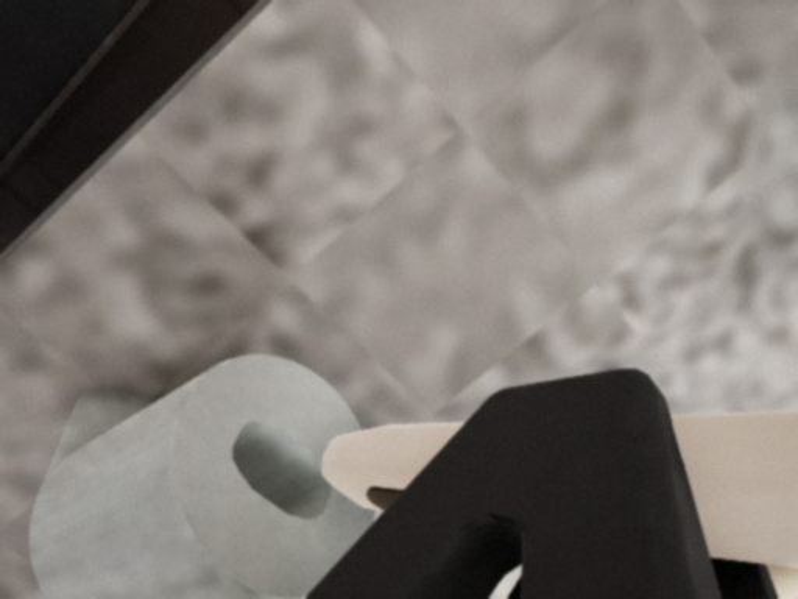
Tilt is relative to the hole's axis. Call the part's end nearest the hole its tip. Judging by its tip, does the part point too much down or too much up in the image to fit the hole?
up

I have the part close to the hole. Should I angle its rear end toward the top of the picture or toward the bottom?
Top

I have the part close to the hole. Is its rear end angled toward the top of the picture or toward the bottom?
Bottom

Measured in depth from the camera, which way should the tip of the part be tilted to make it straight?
Toward the camera

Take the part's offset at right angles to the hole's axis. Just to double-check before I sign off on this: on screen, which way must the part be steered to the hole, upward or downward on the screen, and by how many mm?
Upward, 2.3 mm

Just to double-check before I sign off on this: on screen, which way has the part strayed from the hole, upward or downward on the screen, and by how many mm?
Downward, 2.3 mm

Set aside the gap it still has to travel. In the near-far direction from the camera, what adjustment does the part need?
Move it nearer the camera.

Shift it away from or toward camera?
Toward

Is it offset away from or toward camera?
Away
